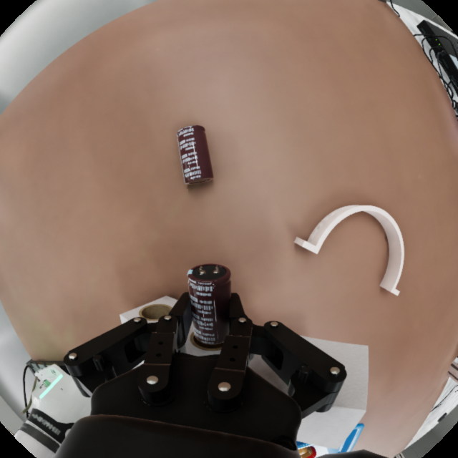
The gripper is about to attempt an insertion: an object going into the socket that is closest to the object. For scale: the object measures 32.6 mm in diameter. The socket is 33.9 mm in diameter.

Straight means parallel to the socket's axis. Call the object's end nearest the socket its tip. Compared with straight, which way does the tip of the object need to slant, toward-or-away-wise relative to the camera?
Toward the camera

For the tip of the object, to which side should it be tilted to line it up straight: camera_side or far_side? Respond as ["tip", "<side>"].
["tip", "camera_side"]

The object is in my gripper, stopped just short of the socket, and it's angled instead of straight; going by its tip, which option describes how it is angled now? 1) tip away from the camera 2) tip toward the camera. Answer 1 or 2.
1
